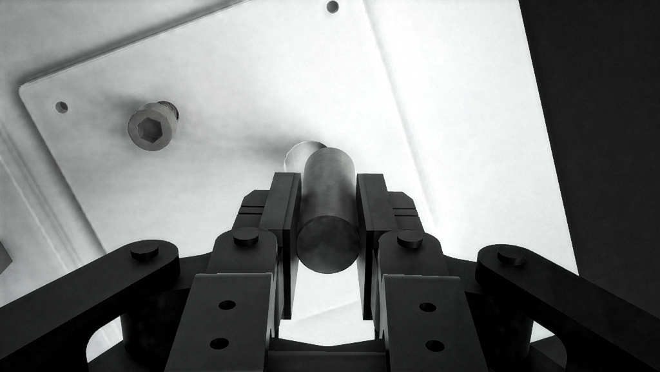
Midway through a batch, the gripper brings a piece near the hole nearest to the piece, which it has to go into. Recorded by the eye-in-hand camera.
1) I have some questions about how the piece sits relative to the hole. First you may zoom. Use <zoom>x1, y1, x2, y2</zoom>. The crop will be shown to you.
<zoom>240, 40, 450, 250</zoom>
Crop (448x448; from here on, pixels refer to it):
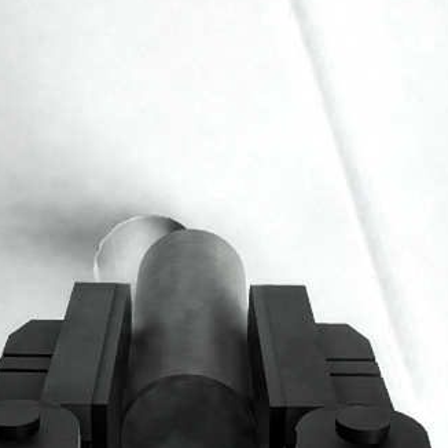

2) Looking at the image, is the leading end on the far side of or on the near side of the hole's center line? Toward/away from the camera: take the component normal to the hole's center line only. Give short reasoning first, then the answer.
Leading end at (191, 278), hole at (149, 268)
Gap along the axis ≈ 10.4 mm
Pushed straight in, it lands at (188, 256)
Its miss has a component of 8.5 px to the near side
Scale that way ≈ 6.09 px/mm
Offset = 8.5 / 6.09 = 1.4 mm
Final answer: Near side

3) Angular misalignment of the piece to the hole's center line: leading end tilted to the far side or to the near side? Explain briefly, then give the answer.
If it were straight, the piece would be seen about 20° from end-on
It's seen about 22° from end-on
Its tail end leans 22 - 20 = 2° to the far side, so its leading end points to the near side
Final answer: Near side

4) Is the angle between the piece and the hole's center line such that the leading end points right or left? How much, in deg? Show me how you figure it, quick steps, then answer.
Leading end at (191, 278)
30 mm back along its center line: (189, 366)
If it were straight, that would be at (203, 358)
The difference has a component of 14.6 px left
At about 7.92 px/mm, that's 14.6 / 7.92 = 1.8 mm
Its tail end leans asin(1.8 / 30) = 3° that way, so its leading end points right
Final answer: Right, 3°

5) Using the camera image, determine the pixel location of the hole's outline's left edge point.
(94, 274)

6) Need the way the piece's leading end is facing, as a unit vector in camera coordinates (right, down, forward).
[0.01, -0.39, 0.92]

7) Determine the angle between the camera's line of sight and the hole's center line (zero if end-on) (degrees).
19°

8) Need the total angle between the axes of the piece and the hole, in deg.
4°
